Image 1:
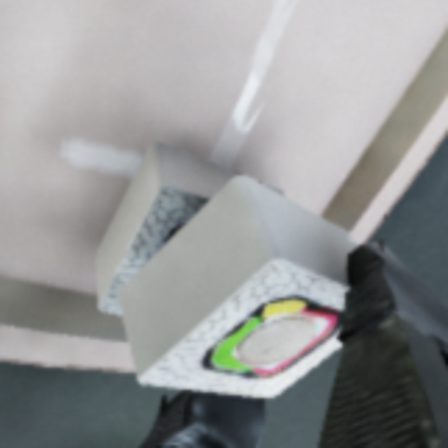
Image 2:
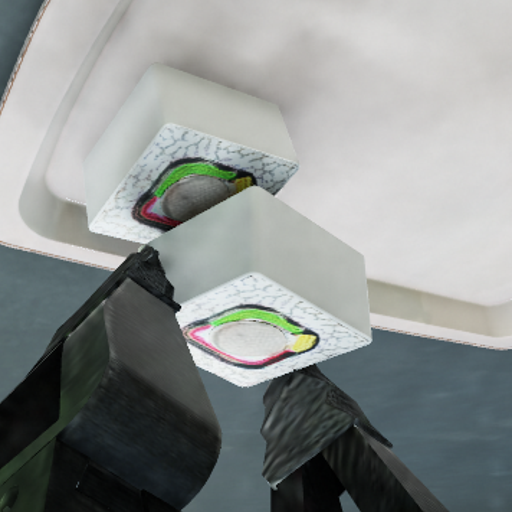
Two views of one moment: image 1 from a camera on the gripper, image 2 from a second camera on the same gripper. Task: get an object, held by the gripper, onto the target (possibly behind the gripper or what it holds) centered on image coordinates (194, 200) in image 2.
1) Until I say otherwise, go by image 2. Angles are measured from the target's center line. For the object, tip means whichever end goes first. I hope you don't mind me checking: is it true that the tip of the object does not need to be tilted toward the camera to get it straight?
Yes
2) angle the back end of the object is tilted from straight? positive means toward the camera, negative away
-2.4°
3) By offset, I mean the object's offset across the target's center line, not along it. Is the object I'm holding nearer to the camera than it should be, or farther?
It's farther than it should be.
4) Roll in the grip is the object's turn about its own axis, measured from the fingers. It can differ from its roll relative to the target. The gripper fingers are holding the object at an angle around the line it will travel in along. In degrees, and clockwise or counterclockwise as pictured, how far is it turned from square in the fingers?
4.7 degrees, clockwise
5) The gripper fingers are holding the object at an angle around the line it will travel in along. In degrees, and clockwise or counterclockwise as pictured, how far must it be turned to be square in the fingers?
4.7 degrees, counterclockwise
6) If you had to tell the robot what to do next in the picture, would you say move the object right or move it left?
I'd say move it left.
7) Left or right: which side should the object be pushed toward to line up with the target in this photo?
left
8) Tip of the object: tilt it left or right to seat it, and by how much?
Left by 14.2°
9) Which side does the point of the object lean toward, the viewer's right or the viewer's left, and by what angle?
The viewer's right, 14.2°
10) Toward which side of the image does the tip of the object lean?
Right
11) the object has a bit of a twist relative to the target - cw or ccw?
cw
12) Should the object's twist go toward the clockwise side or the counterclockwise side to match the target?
counterclockwise
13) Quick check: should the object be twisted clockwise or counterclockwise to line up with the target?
counterclockwise
